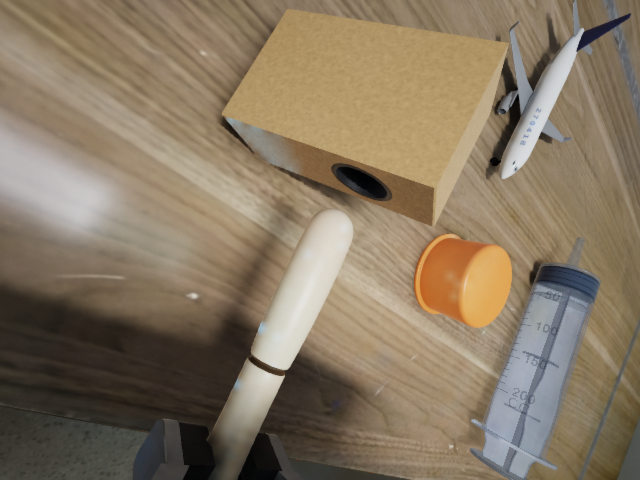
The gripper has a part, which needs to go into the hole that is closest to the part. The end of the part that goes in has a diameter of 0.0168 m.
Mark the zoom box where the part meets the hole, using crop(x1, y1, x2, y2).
crop(150, 70, 500, 420)
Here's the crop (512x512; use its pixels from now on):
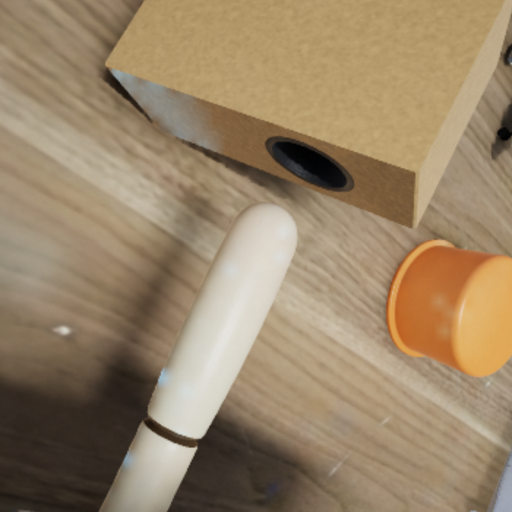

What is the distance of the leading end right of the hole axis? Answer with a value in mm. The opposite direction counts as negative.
-1.9

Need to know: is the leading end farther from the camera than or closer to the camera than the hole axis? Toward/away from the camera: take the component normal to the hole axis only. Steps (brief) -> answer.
Leading end at [277, 206], hole at [308, 165]
Gap along the axis ≈ 14.5 mm
Pushed straight in, it lands at [305, 155]
Its miss has a component of 7.7 px closer to the camera
Scale that way ≈ 1.42 px/mm
Offset = 7.7 / 1.42 = 5.4 mm
Final answer: Closer

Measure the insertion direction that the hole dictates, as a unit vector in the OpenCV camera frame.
[0.47, -0.87, 0.14]

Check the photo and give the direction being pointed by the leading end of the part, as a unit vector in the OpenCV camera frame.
[0.43, -0.89, 0.14]

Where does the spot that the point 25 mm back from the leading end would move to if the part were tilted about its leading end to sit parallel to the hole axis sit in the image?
[226, 300]
